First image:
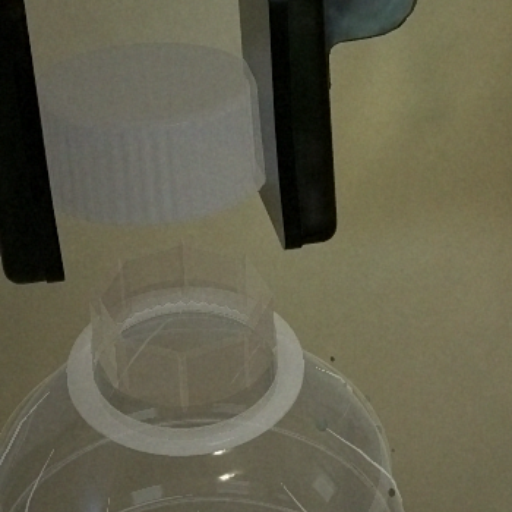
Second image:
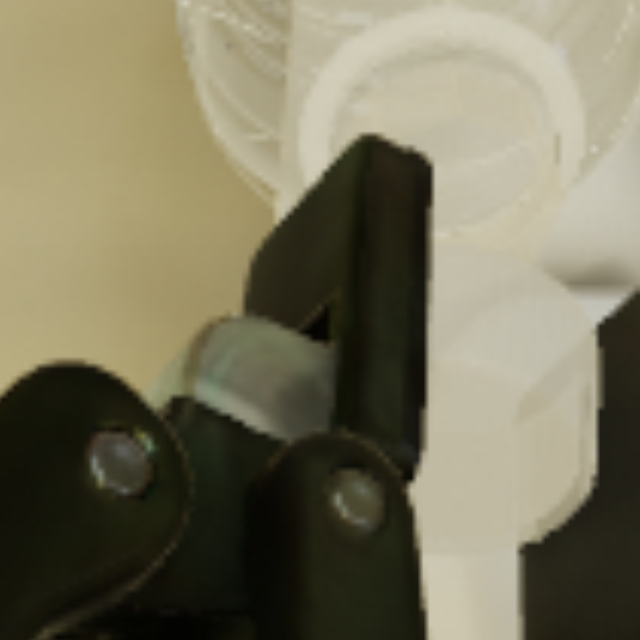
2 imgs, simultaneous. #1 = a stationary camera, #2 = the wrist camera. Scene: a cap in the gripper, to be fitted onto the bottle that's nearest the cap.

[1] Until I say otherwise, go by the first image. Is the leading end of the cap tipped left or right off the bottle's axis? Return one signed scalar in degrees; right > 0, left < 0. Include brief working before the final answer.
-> Leading end at (154, 177)
10 mm back along its center line: (147, 105)
If it were straight, that would be at (150, 115)
The difference has a component of 2.2 px left
At about 8.11 px/mm, that's 2.2 / 8.11 = 0.3 mm
Its rear end leans asin(0.3 / 10) = 2° that way, so its leading end points right
Answer: +2
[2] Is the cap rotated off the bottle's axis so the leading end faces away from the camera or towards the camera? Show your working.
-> Leading end at (154, 177)
10 mm back along its center line: (147, 105)
If it were straight, that would be at (150, 115)
The difference has a component of 12.2 px away from the camera
At about 4.83 px/mm, that's 12.2 / 4.83 = 2.5 mm
Its rear end leans asin(2.5 / 10) = 14° that way, so its leading end points towards the camera
Answer: towards
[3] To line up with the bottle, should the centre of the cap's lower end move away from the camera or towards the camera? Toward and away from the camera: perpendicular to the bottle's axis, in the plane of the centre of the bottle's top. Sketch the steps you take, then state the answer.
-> The first image: leading end at (154, 177), bottle at (182, 297)
The second image: leading end at (448, 347), bottle at (453, 204)
Let g be the gap along the axis, d the offset away from the first image's camera, and s the offset to the right in the first image
s ≈ -2.5 mm
In the first image it looks 15.5 mm out along the axis: 0.74 g + 0.67 d = 15.5
In the second image it looks -2.7 mm across the axis (right is positive): -0.78 d - 0.62 s = -2.7
Solving: g = 16.0 mm, d = 5.4 mm
Answer: towards
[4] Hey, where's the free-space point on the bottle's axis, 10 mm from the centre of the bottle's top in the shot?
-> (178, 239)
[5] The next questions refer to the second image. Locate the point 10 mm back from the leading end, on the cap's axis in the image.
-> (441, 433)
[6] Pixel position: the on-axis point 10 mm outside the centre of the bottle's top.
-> (463, 260)
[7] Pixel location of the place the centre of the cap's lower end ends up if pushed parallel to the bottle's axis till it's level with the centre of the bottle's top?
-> (435, 250)
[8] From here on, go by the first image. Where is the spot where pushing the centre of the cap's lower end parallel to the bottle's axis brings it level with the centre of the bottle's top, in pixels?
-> (161, 270)
